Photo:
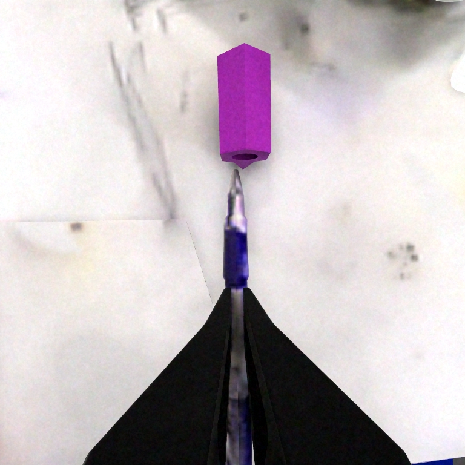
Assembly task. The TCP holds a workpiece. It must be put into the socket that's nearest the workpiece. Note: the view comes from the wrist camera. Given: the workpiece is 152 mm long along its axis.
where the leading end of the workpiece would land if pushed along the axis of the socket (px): [234, 158]
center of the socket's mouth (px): [244, 157]
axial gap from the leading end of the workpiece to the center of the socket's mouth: 5.8 mm
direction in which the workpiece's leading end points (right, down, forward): [-0.01, -1.00, 0.08]
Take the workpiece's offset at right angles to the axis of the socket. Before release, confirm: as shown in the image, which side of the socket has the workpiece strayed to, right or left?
Left
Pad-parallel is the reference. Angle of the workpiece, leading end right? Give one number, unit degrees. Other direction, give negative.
0
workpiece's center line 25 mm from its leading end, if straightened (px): [236, 217]
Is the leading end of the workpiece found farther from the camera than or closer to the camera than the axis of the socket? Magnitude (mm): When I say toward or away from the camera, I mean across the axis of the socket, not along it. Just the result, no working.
1.7 mm farther
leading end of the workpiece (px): [235, 169]
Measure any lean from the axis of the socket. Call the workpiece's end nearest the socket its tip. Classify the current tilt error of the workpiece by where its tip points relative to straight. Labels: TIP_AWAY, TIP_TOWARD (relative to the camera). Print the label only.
TIP_AWAY
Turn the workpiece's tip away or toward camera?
toward
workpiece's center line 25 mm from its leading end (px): [235, 217]
